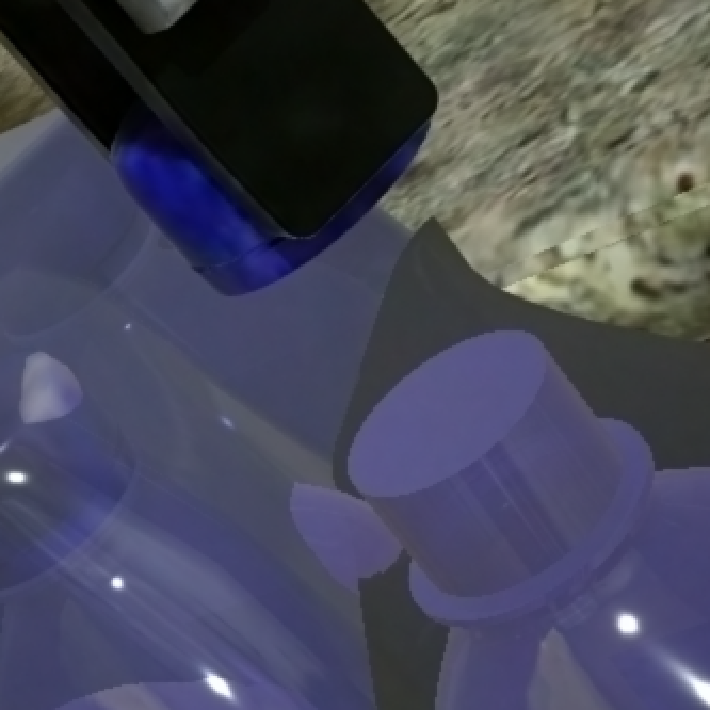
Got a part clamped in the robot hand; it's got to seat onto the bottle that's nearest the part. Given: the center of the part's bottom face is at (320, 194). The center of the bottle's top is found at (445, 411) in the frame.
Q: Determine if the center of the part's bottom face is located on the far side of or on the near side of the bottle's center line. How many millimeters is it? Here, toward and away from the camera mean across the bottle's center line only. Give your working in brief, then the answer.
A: Lower end at (320, 194), bottle at (445, 411)
Gap along the axis ≈ 28.1 mm
Pushed straight on, it lands at (461, 381)
Its miss has a component of 14.0 px to the far side
Scale that way ≈ 4.11 px/mm
Offset = 14.0 / 4.11 = 3.4 mm
So: 3.4 mm to the far side
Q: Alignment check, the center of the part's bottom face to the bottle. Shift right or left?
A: Left
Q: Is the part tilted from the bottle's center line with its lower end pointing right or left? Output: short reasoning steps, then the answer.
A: Lower end at (320, 194)
10 mm back along its center line: (260, 127)
If it were straight, that would be at (267, 124)
The difference has a component of 7.0 px left
At about 9.49 px/mm, that's 7.0 / 9.49 = 0.7 mm
Its rear end leans asin(0.7 / 10) = 4° that way, so its lower end points right
So: Right
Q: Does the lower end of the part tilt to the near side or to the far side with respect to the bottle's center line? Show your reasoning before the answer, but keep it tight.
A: Lower end at (320, 194)
10 mm back along its center line: (260, 127)
If it were straight, that would be at (267, 124)
The difference has a component of 2.4 px to the far side
At about 3.25 px/mm, that's 2.4 / 3.25 = 0.7 mm
Its rear end leans asin(0.7 / 10) = 4° that way, so its lower end points to the near side
So: Near side
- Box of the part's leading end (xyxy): [210, 94, 432, 297]
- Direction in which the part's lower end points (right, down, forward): [0.65, 0.69, 0.33]
